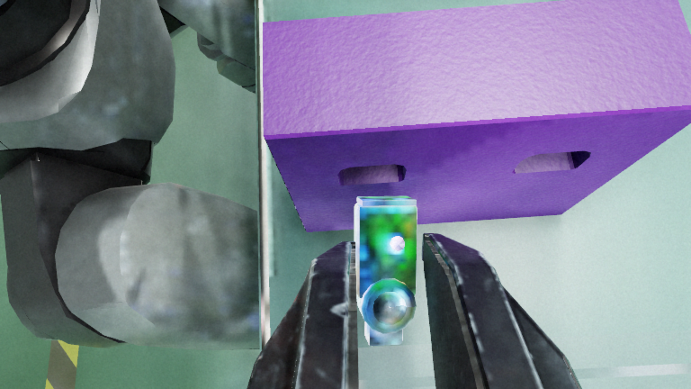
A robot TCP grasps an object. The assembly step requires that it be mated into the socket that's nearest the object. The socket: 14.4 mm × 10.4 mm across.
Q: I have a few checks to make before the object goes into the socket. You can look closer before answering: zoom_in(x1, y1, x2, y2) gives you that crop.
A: zoom_in(250, 129, 510, 389)
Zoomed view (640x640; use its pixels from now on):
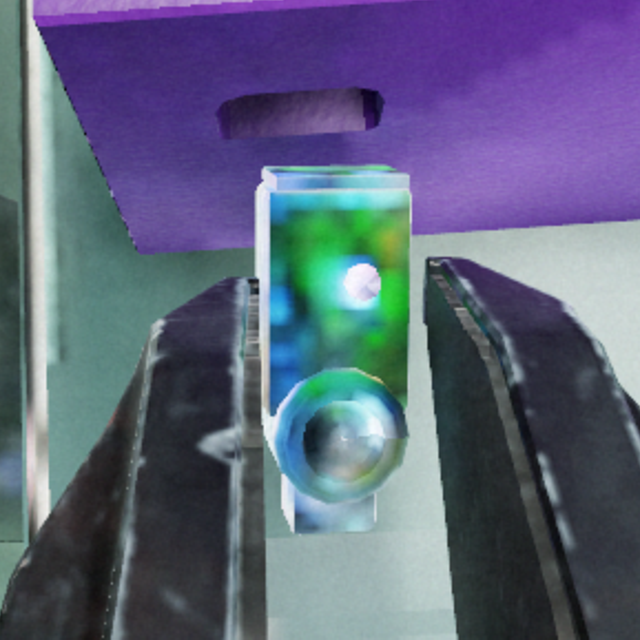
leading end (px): (333, 170)
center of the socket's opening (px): (299, 113)
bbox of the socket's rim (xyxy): [216, 88, 384, 138]
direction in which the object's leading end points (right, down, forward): [0.00, -1.00, -0.10]
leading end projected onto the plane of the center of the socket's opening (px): (329, 127)
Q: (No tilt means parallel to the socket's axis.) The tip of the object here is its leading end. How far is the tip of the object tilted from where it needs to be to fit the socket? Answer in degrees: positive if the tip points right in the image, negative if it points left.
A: +5°
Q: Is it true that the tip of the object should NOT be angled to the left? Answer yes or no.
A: no
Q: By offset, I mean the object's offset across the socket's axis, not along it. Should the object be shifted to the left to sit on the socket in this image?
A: Yes
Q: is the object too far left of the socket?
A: no
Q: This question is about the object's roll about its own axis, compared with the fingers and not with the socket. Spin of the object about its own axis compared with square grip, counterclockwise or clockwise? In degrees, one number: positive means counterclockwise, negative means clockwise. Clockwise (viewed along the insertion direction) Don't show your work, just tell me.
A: -8
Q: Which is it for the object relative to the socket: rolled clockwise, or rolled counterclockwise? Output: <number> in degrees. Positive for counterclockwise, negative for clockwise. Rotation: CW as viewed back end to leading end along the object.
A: -8
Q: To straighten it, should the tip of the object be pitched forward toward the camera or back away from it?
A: The tip should be pitched back away from the camera.
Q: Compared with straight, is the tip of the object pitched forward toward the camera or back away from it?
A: The tip is pitched forward toward the camera.
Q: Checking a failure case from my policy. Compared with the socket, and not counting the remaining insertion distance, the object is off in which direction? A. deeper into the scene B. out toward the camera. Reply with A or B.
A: A
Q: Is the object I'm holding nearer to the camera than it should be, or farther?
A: It's farther than it should be.
